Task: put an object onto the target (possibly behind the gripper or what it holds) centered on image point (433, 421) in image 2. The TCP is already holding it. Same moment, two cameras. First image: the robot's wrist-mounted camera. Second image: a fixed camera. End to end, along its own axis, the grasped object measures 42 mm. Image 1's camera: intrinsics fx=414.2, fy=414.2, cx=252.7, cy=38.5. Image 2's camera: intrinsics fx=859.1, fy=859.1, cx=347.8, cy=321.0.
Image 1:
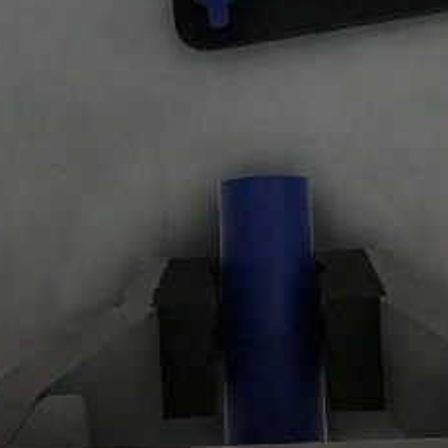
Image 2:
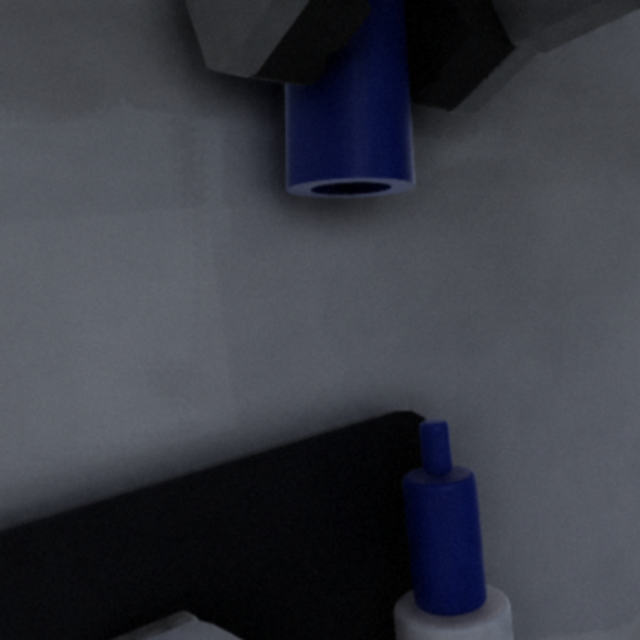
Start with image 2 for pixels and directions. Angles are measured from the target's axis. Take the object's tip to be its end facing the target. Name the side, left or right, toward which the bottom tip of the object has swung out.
left
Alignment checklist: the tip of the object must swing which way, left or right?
right
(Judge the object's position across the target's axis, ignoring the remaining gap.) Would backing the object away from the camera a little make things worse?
Yes
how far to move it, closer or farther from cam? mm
closer, 3.1 mm
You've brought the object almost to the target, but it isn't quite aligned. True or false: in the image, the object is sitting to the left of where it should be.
True
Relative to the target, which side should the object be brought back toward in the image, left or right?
Right
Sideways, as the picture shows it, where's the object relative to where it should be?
Too far left
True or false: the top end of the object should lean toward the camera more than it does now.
True
